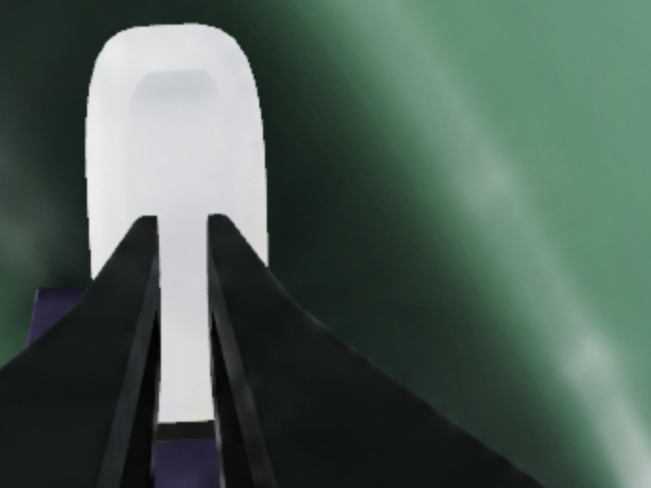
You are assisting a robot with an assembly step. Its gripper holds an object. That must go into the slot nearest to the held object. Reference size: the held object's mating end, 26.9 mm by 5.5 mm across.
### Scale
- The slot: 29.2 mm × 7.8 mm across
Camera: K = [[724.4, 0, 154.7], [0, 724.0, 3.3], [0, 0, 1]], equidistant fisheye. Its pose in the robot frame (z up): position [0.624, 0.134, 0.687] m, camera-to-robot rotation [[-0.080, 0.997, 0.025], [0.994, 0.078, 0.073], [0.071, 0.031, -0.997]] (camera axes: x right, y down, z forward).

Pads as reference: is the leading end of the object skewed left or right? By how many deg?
Right, 0.4 degrees

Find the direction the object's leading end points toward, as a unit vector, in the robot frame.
[0.99, 0.11, 0.08]

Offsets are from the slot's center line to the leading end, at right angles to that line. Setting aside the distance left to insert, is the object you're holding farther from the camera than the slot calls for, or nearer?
Nearer

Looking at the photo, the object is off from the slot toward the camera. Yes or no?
Yes

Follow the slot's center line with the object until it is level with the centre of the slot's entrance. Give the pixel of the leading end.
[183, 436]

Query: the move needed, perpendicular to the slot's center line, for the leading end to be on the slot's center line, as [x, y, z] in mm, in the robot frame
[-0.1, 0.8, -2.9]

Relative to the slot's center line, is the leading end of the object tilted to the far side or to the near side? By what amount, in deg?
Near side, 4.5 degrees

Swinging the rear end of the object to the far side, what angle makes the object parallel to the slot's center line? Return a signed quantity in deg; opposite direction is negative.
-4.5

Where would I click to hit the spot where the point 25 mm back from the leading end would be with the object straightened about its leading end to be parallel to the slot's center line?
[181, 295]

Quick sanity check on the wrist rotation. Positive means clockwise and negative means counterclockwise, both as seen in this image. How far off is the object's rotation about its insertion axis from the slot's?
5.2°

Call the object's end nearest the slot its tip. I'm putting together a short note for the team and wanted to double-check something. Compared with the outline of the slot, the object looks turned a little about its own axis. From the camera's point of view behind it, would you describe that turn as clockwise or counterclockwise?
Clockwise

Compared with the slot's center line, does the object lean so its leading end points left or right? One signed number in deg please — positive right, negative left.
0.7

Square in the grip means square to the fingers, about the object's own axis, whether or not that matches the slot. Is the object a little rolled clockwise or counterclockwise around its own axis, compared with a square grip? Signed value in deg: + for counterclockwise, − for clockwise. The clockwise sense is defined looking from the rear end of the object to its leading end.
0.8

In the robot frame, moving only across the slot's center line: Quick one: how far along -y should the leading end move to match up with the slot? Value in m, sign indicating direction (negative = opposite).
-0.001

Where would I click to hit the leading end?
[183, 419]

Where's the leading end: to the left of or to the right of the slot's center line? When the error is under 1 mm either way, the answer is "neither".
neither

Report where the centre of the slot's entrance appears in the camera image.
[186, 426]

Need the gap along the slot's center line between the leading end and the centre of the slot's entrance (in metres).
0.004 m
